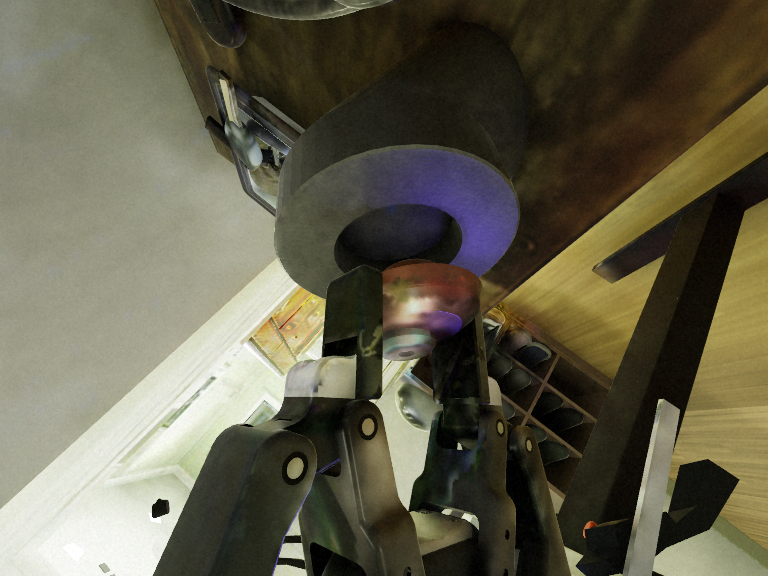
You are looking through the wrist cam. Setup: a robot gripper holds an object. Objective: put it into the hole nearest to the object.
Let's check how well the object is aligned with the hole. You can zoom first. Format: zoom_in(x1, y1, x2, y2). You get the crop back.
zoom_in(270, 150, 520, 400)
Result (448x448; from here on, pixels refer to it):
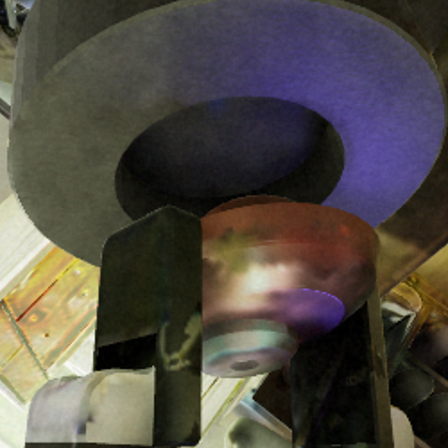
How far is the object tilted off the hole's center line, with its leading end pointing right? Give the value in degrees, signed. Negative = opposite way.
1
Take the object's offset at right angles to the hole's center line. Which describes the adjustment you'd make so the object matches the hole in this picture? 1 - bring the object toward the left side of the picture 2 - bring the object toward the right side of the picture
1
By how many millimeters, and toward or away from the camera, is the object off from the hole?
3 mm toward the camera.
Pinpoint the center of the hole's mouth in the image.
(230, 181)
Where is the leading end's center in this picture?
(252, 225)
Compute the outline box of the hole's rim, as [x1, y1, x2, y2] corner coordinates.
[115, 97, 344, 243]
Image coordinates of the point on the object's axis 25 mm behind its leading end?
(269, 335)
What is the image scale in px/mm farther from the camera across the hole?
2.7
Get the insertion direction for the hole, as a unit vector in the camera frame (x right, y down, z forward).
[-0.11, -0.84, 0.52]
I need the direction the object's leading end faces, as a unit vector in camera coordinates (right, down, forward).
[-0.09, -0.85, 0.52]
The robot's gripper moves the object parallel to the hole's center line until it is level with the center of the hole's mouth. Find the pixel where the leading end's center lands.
(242, 171)
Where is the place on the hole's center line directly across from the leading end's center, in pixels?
(239, 235)
